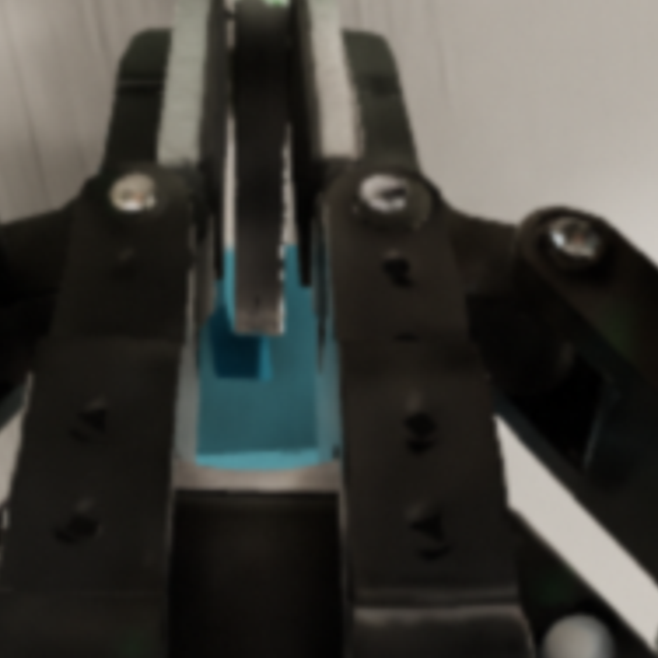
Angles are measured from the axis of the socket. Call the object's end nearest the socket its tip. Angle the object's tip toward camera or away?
away

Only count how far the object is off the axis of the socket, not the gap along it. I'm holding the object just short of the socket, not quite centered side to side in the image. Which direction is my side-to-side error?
Rightward.

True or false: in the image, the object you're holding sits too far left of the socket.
False

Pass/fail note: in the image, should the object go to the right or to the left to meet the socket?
To the left
